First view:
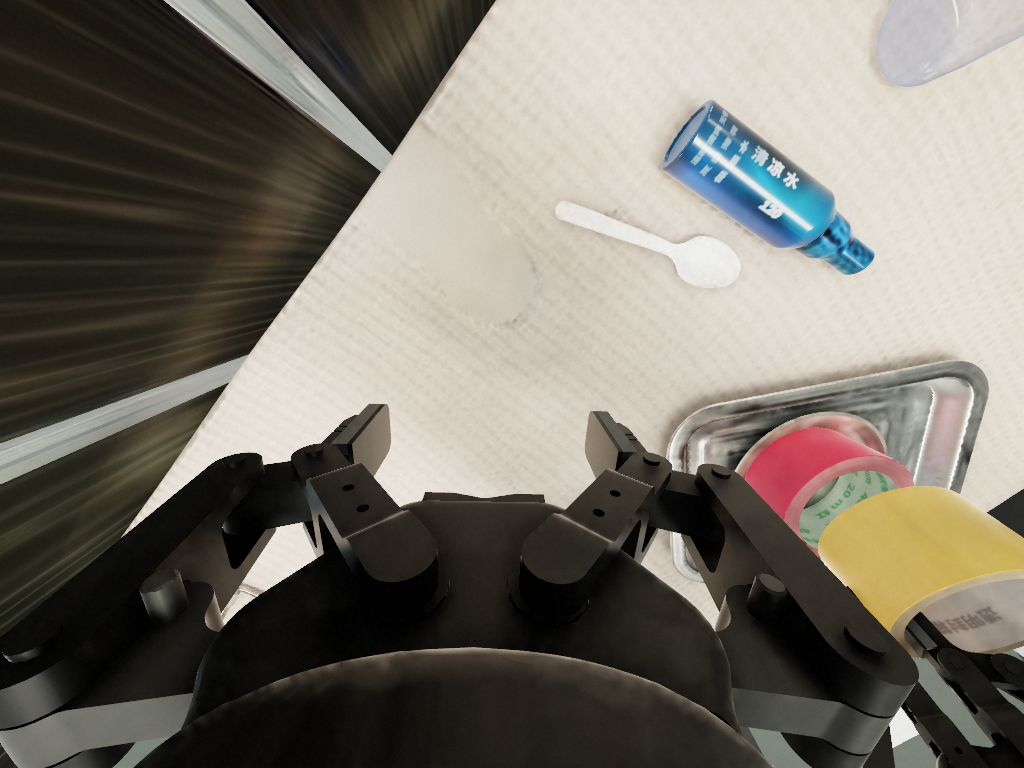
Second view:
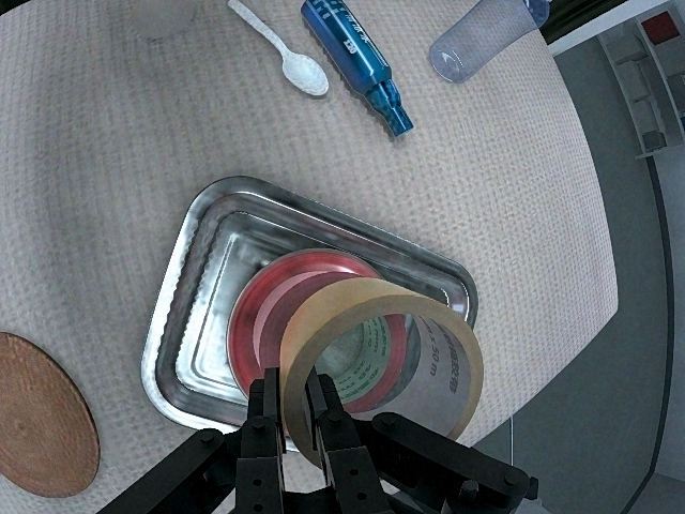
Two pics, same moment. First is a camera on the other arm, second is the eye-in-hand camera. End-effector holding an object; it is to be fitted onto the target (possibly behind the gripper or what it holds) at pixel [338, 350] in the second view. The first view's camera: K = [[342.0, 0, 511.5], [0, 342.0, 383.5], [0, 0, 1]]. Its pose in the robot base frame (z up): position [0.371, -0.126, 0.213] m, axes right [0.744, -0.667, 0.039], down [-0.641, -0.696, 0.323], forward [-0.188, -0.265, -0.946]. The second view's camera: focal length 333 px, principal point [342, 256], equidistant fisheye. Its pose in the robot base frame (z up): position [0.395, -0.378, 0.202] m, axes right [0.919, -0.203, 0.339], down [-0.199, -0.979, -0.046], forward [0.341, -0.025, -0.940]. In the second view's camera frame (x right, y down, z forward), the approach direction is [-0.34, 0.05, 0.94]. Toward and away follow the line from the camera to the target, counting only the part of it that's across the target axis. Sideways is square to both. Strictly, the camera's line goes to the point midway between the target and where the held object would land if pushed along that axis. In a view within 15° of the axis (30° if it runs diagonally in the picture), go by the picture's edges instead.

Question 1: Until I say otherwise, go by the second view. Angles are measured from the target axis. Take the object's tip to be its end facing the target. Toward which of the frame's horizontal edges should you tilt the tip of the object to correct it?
Toward the bottom edge

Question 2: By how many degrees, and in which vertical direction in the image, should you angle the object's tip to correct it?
6° down

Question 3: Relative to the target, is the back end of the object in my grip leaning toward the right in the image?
No

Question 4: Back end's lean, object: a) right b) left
b

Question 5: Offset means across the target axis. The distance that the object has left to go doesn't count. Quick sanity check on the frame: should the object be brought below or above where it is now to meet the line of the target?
Below

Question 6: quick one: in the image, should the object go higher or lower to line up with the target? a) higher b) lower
b

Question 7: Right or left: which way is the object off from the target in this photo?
It's off to the right.

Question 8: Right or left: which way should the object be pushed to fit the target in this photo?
It should be pushed to the left.
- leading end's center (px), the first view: [889, 533]
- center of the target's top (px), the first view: [848, 512]
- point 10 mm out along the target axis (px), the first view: [861, 522]
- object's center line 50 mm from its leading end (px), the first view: [970, 608]
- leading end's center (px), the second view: [360, 356]
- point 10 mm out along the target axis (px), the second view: [344, 353]
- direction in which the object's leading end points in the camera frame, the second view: [-0.19, -0.06, 0.98]
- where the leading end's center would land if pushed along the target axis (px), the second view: [344, 347]
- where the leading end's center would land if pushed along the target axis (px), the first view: [853, 508]
